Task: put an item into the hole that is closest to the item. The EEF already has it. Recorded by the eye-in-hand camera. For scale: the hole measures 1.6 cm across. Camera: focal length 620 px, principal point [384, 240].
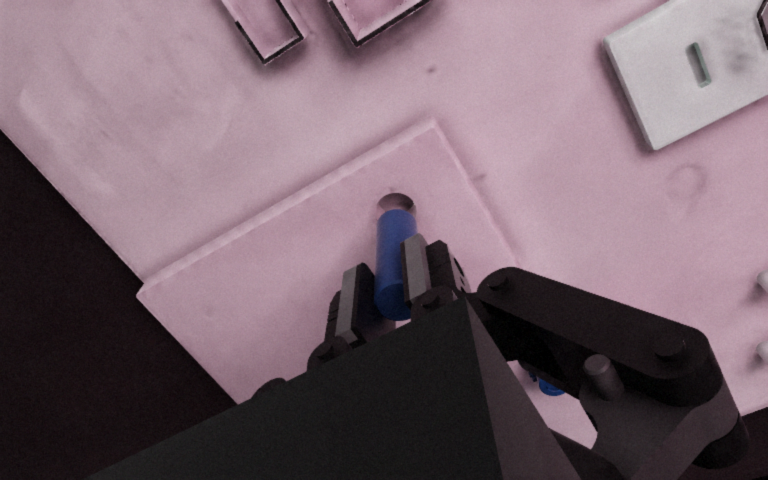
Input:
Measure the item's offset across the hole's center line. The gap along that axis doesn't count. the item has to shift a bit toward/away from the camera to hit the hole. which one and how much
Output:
away, 1.8 mm
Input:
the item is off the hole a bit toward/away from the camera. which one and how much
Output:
toward, 1.8 mm
